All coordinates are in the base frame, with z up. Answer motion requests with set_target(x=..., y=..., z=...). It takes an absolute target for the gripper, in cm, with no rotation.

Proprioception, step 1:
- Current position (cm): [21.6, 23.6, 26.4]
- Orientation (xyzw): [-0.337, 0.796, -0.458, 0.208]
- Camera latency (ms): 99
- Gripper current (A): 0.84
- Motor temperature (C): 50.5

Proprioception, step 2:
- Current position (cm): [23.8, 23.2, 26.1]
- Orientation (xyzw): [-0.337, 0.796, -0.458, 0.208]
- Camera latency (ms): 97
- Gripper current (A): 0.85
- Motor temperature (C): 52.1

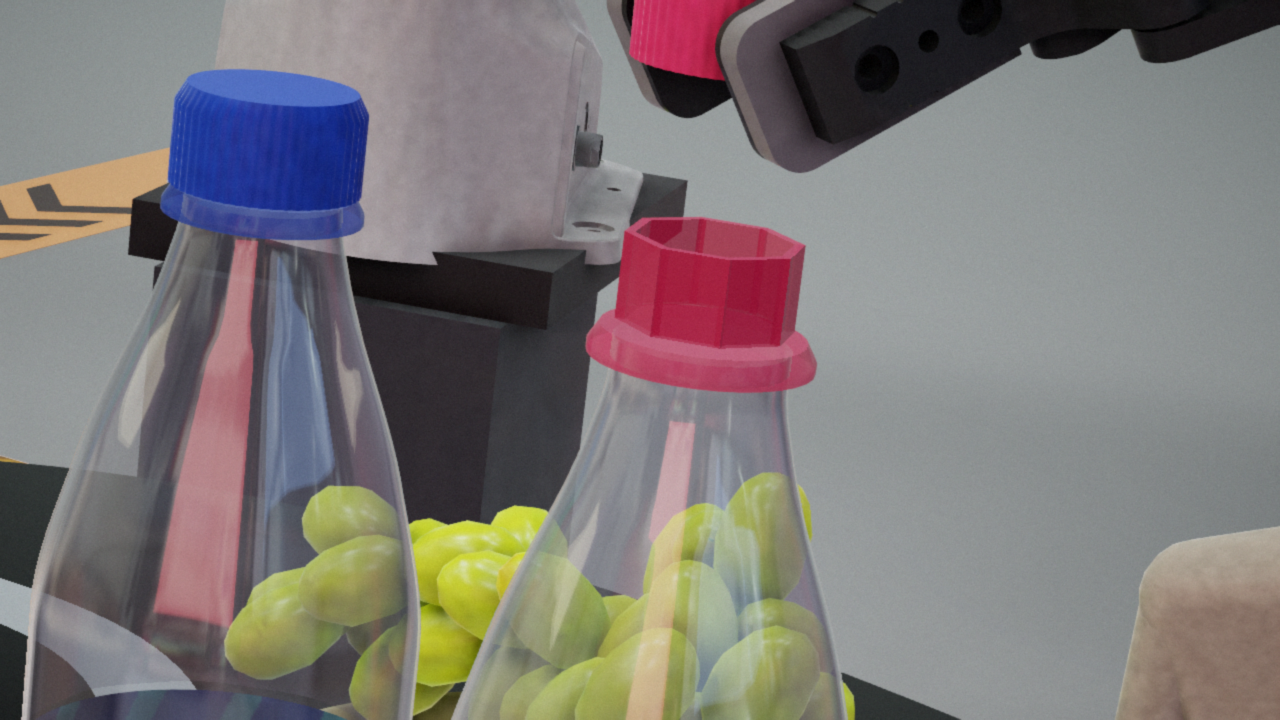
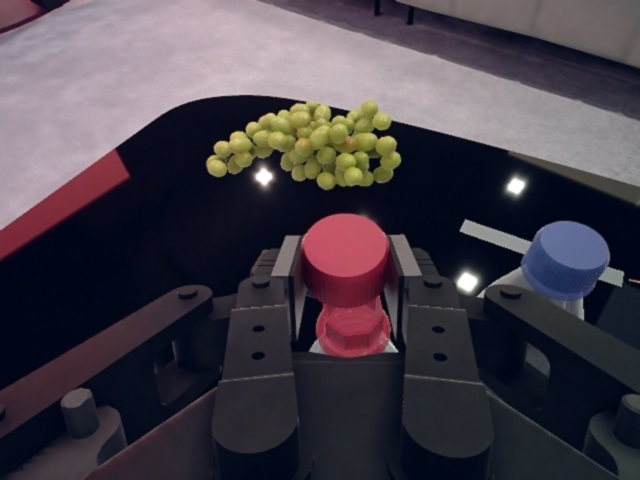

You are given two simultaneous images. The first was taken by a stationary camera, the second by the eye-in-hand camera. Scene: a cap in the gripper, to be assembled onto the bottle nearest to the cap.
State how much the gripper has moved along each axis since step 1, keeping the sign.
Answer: [2.2, -0.4, -0.3]
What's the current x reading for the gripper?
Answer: 23.8
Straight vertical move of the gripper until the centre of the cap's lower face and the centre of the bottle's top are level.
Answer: set_target(x=23.8, y=23.2, z=23.6)
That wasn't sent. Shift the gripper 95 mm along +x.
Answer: set_target(x=33.3, y=23.2, z=26.1)
